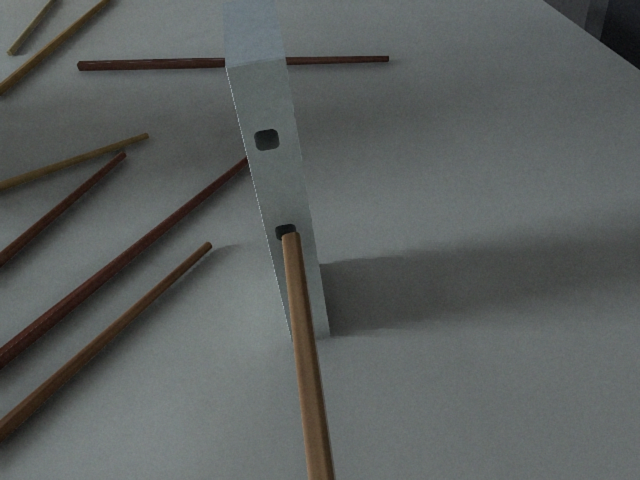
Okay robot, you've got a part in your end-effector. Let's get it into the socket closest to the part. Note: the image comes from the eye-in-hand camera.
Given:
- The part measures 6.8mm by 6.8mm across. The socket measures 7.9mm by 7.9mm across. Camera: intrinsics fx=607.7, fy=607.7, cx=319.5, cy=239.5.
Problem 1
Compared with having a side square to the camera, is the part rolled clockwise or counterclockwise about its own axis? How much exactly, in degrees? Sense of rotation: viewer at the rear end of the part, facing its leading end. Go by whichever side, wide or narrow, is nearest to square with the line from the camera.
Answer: Counterclockwise, 9°

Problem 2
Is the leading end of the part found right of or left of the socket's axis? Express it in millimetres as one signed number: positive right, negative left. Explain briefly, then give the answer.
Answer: Leading end at [291, 238], socket at [286, 232]
Gap along the axis ≈ 7.1 mm
Pushed straight in, it lands at [289, 224]
Its miss has a component of 4.8 px right
Scale that way ≈ 2.66 px/mm
Offset = 4.8 / 2.66 = 1.8 mm
Answer: 1.8

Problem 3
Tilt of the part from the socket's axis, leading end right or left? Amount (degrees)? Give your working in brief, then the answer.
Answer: Leading end at [291, 238]
50 mm back along its center line: [306, 350]
If it were straight, that would be at [308, 349]
The difference has a component of 2.2 px left
At about 3.25 px/mm, that's 2.2 / 3.25 = 0.7 mm
Its rear end leans asin(0.7 / 50) = 1° that way, so its leading end points right
Answer: Right, 1°

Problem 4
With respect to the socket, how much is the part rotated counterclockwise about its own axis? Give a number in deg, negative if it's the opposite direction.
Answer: 6

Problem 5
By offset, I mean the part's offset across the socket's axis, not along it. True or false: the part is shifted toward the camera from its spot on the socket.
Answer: True

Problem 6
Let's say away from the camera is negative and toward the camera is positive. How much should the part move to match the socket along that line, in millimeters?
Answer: -3.5 mm

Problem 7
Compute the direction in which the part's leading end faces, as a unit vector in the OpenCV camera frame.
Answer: [-0.12, -0.70, 0.71]

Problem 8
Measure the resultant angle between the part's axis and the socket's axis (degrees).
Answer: 1°
